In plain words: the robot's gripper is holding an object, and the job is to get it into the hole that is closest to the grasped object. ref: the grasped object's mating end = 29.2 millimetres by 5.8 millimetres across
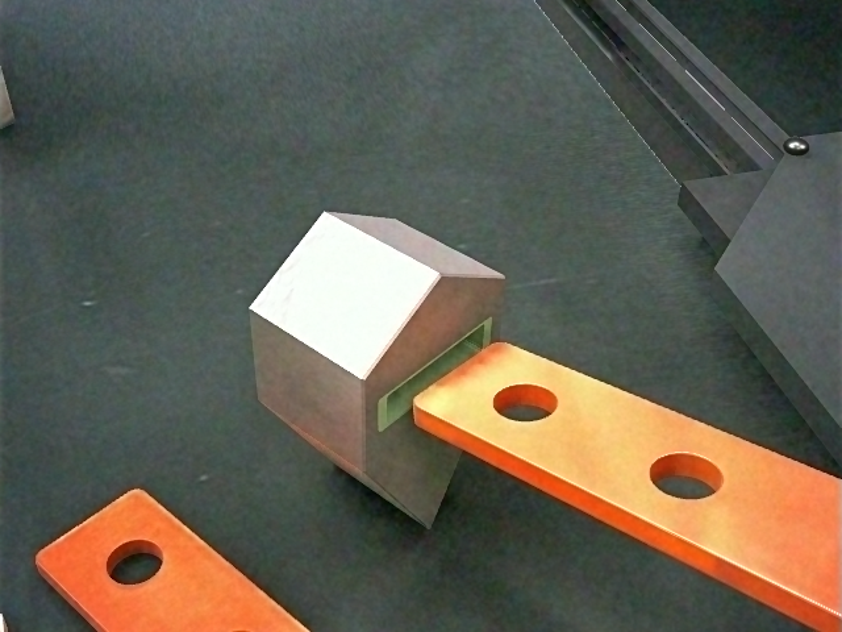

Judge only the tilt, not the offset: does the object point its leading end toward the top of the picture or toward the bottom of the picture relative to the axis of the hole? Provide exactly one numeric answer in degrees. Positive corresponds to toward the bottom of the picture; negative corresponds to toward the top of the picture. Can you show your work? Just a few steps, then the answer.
Leading end at (454, 379)
50 mm back along its center line: (663, 476)
If it were straight, that would be at (661, 503)
The difference has a component of 24.1 px toward the top of the picture
At about 5.47 px/mm, that's 24.1 / 5.47 = 4.4 mm
Its rear end leans asin(4.4 / 50) = 5° that way, so its leading end points toward the bottom of the picture
Answer: 5
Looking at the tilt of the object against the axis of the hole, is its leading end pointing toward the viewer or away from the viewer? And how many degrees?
Away, 7 deg
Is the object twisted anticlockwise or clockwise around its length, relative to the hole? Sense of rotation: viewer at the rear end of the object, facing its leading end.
Clockwise
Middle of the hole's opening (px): (437, 372)
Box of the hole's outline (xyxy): [386, 323, 484, 425]
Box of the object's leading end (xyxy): [408, 339, 496, 422]
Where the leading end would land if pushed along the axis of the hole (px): (434, 368)
